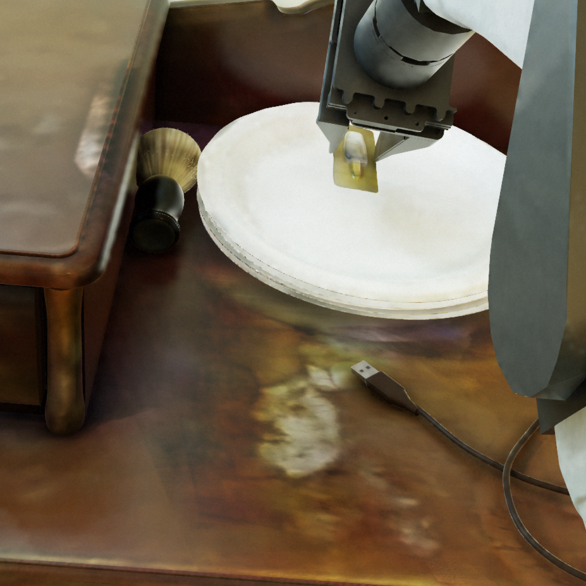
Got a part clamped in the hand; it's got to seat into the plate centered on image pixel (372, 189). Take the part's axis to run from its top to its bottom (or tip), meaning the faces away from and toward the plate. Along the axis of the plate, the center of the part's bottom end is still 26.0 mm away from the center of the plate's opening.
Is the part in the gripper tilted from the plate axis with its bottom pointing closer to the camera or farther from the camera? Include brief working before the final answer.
Bottom at (353, 156)
10 mm back along its center line: (356, 145)
If it were straight, that would be at (354, 144)
The difference has a component of 0.9 px closer to the camera
At about 0.69 px/mm, that's 0.9 / 0.69 = 1.3 mm
Its top leans asin(1.3 / 10) = 7° that way, so its bottom points farther from the camera
Answer: Farther
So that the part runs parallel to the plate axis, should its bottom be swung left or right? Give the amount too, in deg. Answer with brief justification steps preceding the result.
Bottom at (353, 156)
10 mm back along its center line: (356, 145)
If it were straight, that would be at (354, 144)
The difference has a component of 1.9 px right
At about 1.41 px/mm, that's 1.9 / 1.41 = 1.3 mm
Its top leans asin(1.3 / 10) = 7° that way, so its bottom points left
Answer: 7° right
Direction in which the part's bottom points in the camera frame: [-0.19, 0.71, 0.68]
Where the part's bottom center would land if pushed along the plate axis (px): (348, 186)
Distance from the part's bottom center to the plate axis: 17.5 mm
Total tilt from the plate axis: 11°
